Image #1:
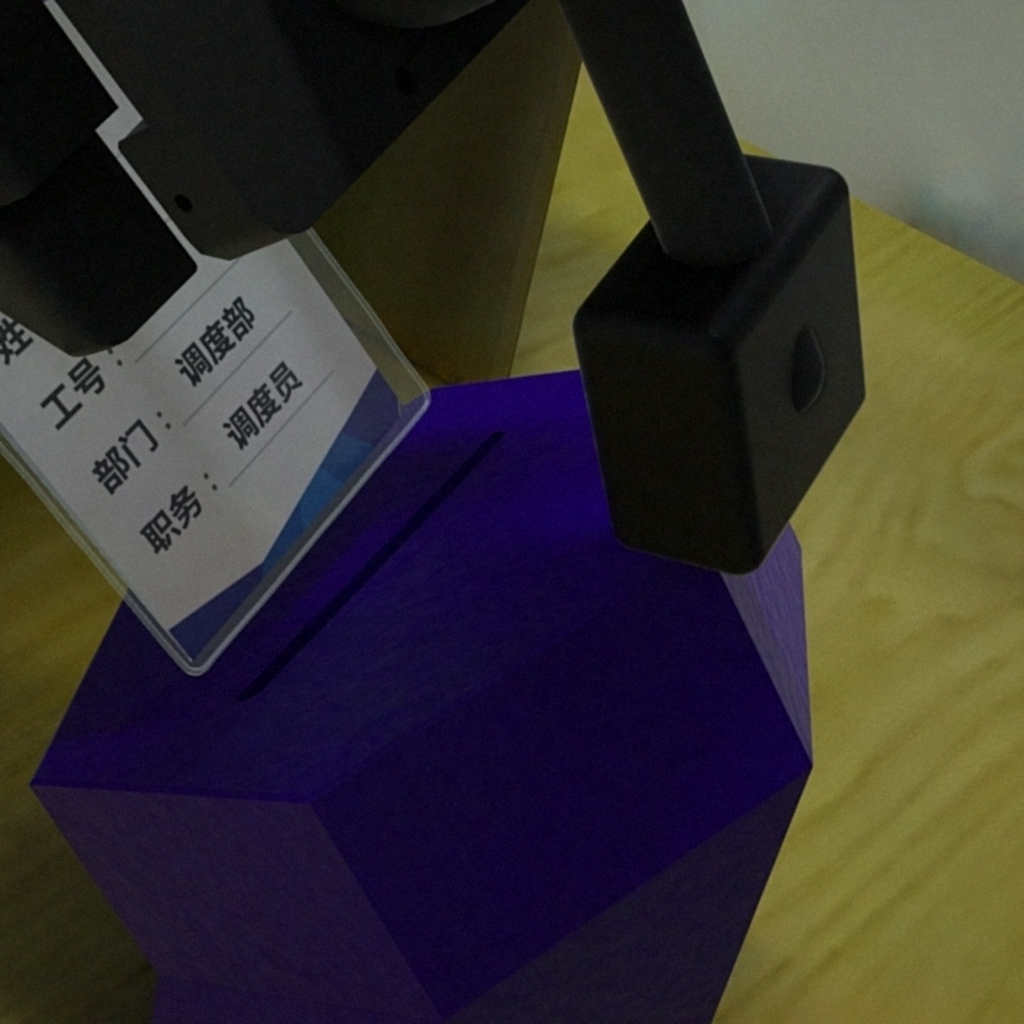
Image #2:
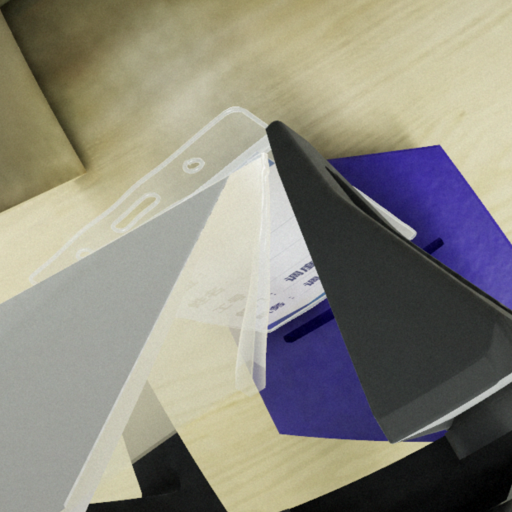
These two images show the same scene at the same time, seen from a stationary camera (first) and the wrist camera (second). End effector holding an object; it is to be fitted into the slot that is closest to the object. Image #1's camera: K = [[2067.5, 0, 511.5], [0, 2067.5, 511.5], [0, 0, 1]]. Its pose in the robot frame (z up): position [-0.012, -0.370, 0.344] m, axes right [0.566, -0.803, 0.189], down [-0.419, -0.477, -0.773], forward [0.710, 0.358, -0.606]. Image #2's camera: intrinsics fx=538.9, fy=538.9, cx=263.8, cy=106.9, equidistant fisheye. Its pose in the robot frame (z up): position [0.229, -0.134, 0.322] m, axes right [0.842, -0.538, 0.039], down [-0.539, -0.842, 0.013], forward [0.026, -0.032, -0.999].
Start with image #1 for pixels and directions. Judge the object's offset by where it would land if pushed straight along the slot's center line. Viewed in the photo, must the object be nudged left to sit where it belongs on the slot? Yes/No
No
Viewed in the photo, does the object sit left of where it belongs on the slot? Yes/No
Yes
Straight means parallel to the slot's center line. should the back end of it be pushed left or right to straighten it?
right
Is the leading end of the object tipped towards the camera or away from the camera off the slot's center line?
towards
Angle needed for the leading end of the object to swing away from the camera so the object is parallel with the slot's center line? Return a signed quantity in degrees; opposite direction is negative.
3
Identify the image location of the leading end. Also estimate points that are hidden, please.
(323, 535)
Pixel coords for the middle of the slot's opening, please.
(381, 557)
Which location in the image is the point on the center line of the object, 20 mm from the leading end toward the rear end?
(255, 445)
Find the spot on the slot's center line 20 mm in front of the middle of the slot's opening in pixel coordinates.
(328, 462)
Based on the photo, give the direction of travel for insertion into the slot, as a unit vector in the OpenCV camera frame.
[0.43, 0.81, 0.40]
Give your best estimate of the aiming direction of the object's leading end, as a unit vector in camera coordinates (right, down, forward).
[0.54, 0.76, 0.36]
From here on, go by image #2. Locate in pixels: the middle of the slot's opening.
(362, 294)
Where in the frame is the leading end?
(341, 287)
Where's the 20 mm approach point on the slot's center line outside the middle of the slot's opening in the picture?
(347, 290)
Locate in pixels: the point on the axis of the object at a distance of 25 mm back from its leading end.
(311, 277)
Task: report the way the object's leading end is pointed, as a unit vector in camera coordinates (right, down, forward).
[0.54, 0.42, 0.73]
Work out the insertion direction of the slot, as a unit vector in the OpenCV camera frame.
[0.44, 0.39, 0.81]
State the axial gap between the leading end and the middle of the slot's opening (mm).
8.2
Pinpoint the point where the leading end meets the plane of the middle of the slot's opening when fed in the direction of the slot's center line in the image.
(347, 289)
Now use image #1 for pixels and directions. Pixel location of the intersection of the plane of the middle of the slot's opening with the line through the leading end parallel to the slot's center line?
(345, 573)
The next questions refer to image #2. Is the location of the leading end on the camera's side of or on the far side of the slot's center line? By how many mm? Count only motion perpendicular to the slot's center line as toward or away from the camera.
7.1 mm to the far side
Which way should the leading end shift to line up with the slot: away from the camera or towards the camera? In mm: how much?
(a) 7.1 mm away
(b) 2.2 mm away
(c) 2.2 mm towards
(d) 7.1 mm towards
d
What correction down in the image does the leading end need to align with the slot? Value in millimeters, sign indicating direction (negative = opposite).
0.6
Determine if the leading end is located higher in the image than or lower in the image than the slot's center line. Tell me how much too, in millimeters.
0.6 mm higher
